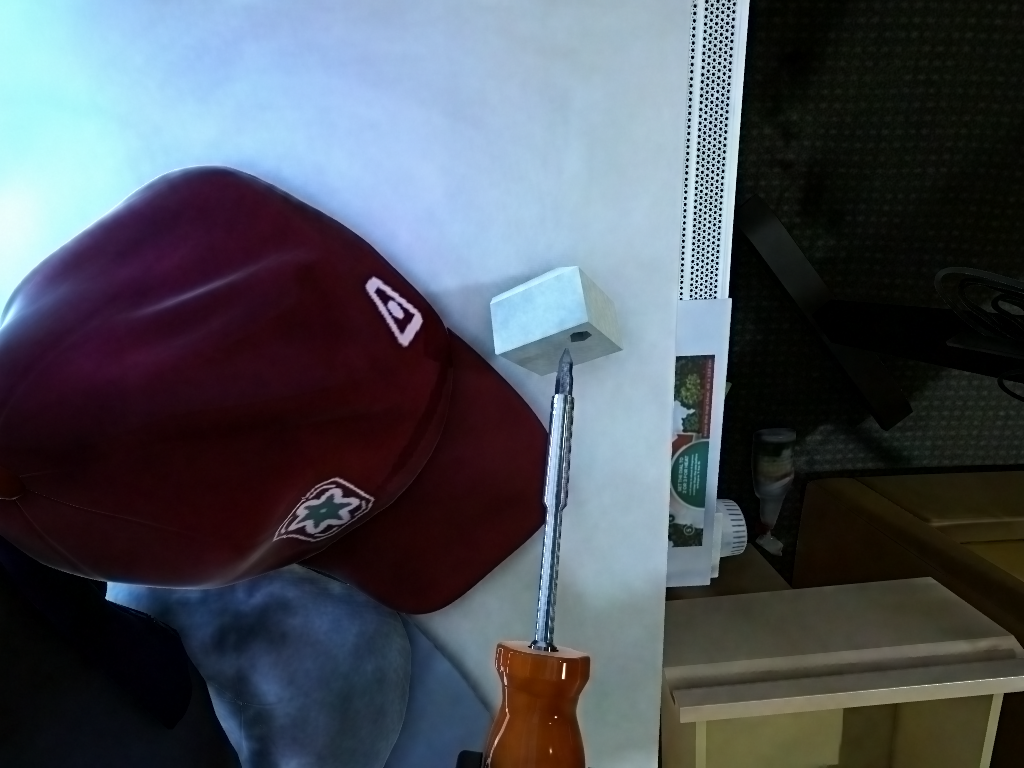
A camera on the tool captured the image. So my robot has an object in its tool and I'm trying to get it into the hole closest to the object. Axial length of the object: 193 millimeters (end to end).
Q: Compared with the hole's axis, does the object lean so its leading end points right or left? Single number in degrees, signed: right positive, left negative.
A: 12
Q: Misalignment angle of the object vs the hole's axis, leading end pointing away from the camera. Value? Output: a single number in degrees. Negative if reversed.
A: 5
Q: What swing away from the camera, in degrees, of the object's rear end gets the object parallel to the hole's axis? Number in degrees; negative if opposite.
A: 5
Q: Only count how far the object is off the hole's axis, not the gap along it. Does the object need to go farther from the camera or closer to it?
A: Closer to the camera, by 4 mm.
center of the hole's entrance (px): (579, 336)
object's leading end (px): (567, 348)
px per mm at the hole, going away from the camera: 1.0
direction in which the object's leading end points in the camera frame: [0.11, -0.92, 0.38]
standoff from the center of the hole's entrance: 2 mm
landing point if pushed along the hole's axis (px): (566, 343)
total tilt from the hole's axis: 13 degrees
